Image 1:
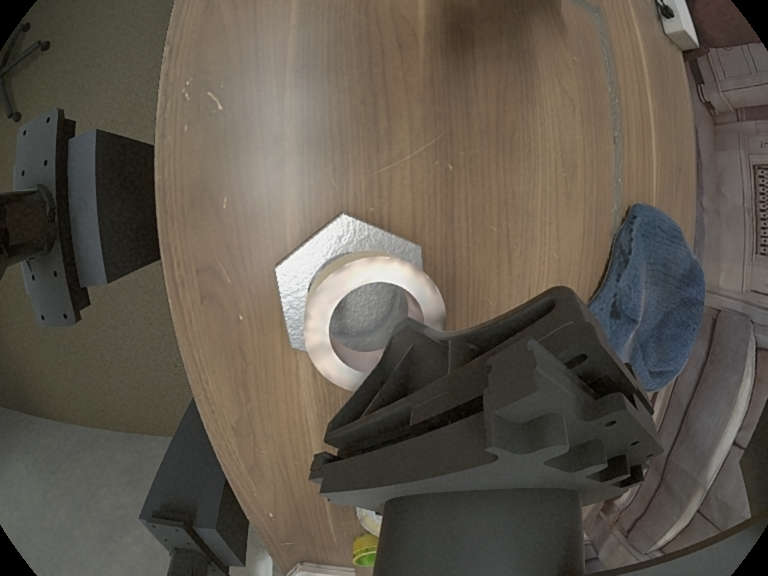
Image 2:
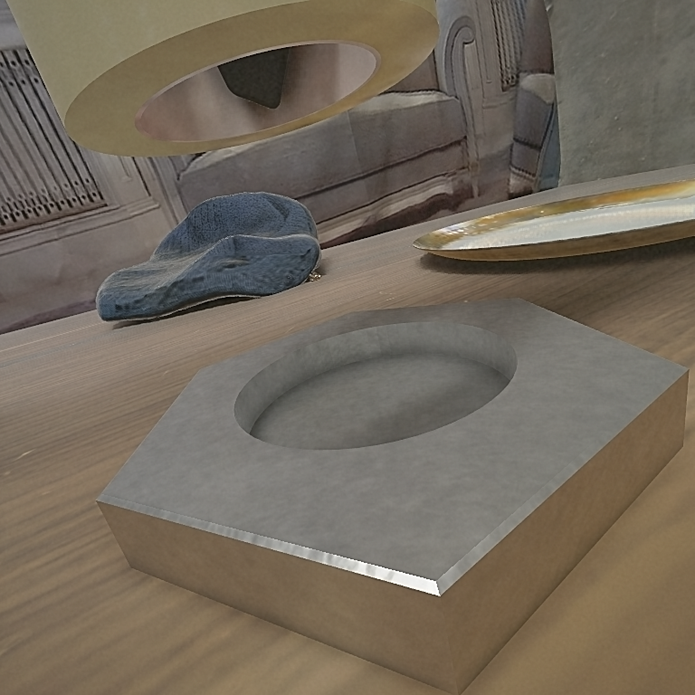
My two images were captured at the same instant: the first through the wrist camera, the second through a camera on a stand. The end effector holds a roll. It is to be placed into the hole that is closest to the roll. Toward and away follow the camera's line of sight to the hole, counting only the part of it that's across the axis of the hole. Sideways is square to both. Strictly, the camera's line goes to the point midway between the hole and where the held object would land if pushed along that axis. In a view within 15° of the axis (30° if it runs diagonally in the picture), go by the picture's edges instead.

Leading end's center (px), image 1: [368, 313]
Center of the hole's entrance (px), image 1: [354, 298]
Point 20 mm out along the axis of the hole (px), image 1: [358, 307]
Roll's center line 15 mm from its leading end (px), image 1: [373, 322]
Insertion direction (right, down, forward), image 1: [-0.21, -0.27, 0.94]
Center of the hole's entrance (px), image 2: [369, 367]
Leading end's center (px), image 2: [262, 101]
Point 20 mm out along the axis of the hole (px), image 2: [353, 293]
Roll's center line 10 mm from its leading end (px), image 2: [244, 43]
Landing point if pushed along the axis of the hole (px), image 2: [332, 382]
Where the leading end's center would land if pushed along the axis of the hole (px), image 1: [354, 284]

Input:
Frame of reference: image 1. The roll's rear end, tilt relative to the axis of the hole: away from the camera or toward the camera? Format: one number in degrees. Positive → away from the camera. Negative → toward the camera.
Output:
-3

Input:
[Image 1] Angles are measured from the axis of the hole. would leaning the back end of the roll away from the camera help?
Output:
yes

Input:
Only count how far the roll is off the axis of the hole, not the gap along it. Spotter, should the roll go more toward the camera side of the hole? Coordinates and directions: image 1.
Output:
No

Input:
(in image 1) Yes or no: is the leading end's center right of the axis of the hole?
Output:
Yes

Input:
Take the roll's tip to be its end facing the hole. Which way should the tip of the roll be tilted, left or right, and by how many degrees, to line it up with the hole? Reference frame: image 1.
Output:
Right, 2 degrees
